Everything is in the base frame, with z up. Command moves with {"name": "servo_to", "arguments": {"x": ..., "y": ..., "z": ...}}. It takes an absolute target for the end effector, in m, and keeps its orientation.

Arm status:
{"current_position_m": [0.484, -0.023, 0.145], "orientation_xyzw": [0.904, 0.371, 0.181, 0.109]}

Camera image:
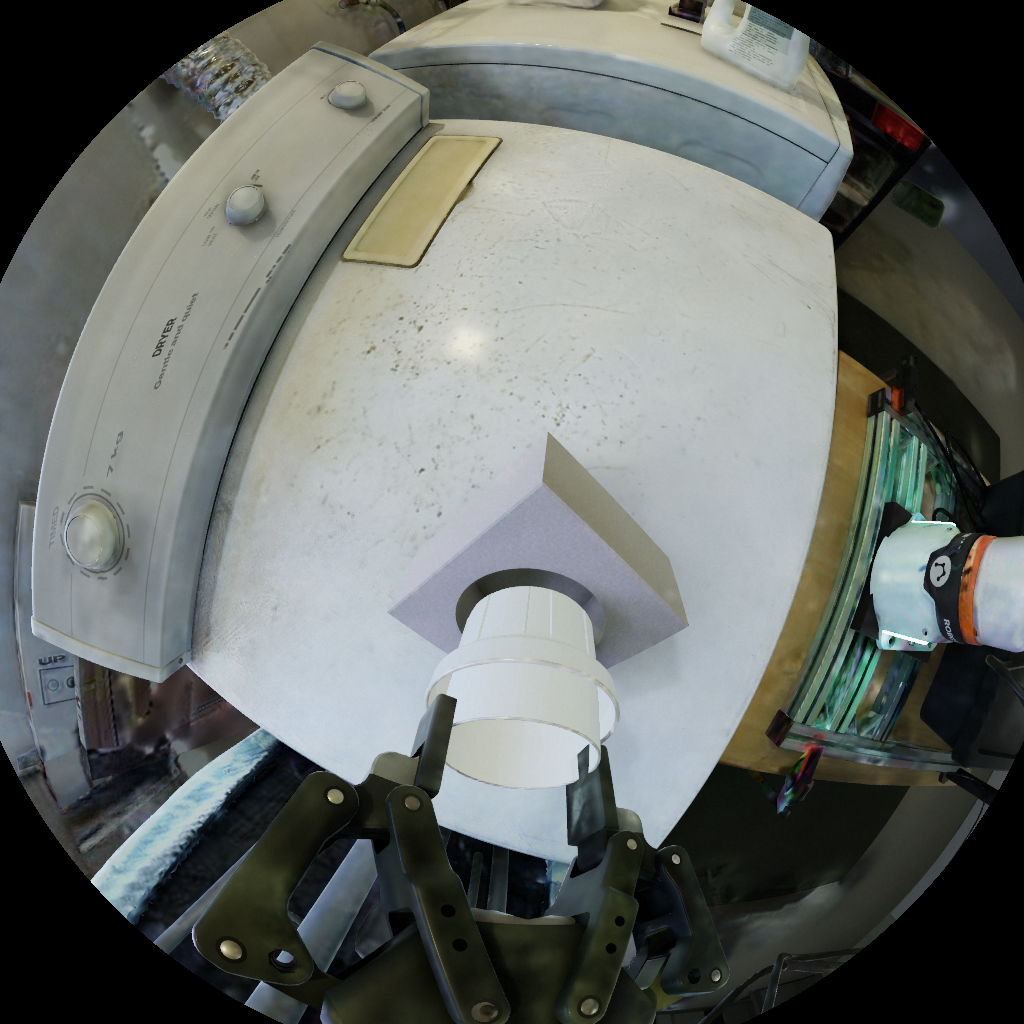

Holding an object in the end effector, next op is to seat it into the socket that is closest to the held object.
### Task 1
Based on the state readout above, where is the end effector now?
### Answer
[0.484, -0.023, 0.145]
